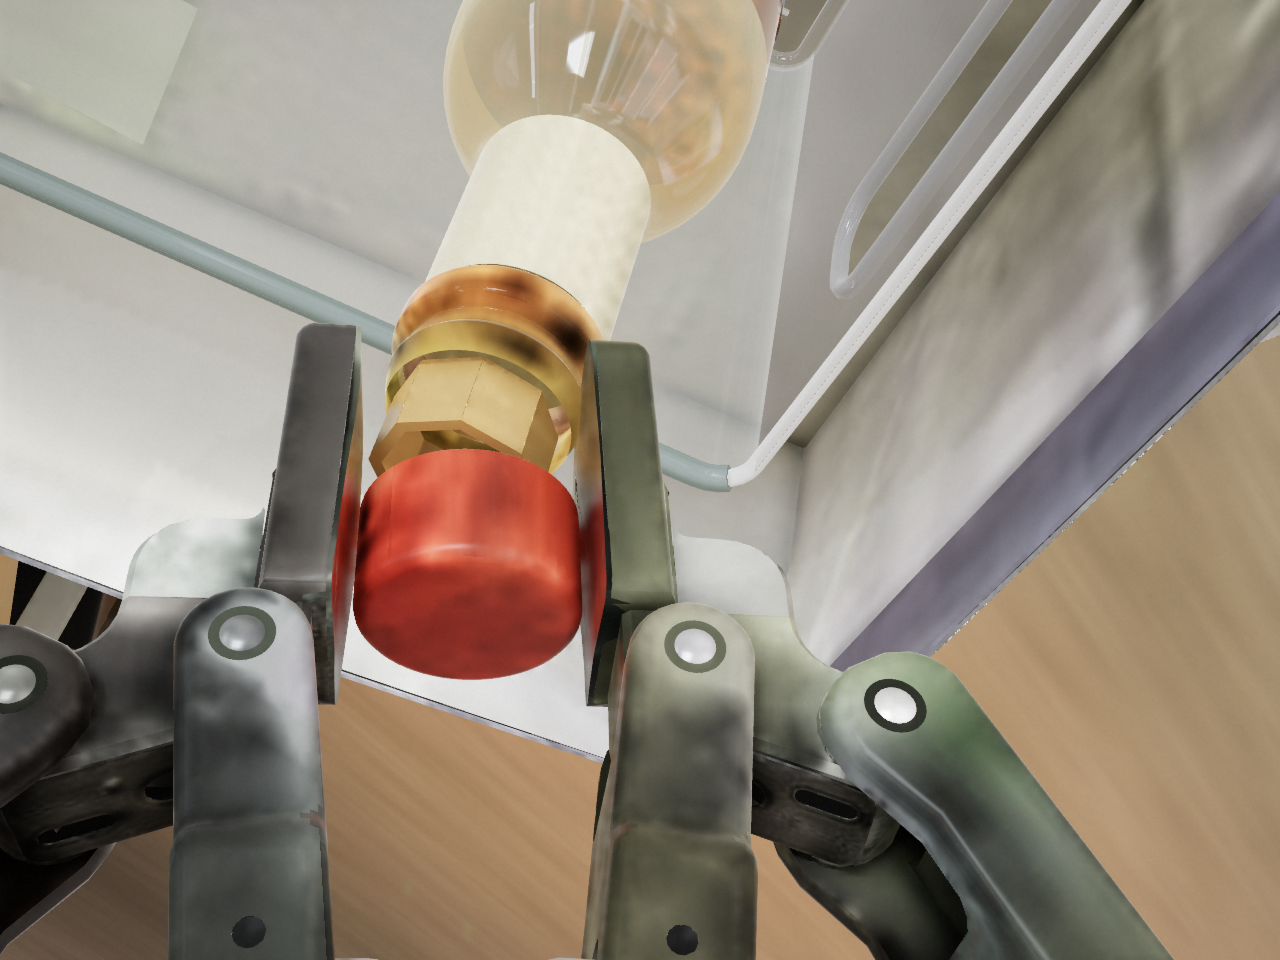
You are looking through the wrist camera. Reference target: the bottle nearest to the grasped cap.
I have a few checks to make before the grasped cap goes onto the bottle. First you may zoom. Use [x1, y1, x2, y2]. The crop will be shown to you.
[320, 370, 660, 710]
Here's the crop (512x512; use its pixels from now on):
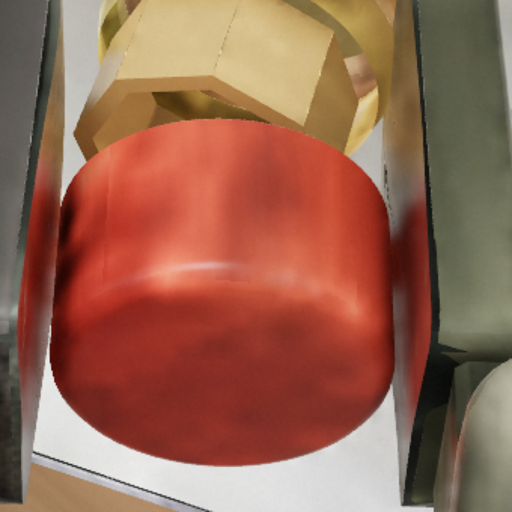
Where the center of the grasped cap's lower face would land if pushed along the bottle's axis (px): (238, 188)

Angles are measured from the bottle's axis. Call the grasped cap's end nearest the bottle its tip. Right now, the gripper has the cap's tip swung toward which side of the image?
Left
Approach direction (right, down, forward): [0.17, -0.72, 0.67]
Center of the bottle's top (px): (203, 166)
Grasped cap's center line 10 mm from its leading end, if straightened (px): (190, 329)
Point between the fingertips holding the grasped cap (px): (230, 34)
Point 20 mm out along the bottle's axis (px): (128, 375)
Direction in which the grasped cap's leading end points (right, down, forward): [-0.04, -0.77, 0.63]
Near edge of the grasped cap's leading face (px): (263, 120)

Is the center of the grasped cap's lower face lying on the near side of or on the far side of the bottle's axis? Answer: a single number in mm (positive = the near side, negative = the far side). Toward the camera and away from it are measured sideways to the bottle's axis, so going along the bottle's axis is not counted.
-1.1

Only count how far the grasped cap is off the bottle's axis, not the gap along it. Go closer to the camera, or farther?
Closer.
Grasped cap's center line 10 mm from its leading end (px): (221, 336)
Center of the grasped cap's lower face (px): (226, 225)
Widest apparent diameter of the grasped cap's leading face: 329 px
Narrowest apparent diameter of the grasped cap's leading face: 205 px
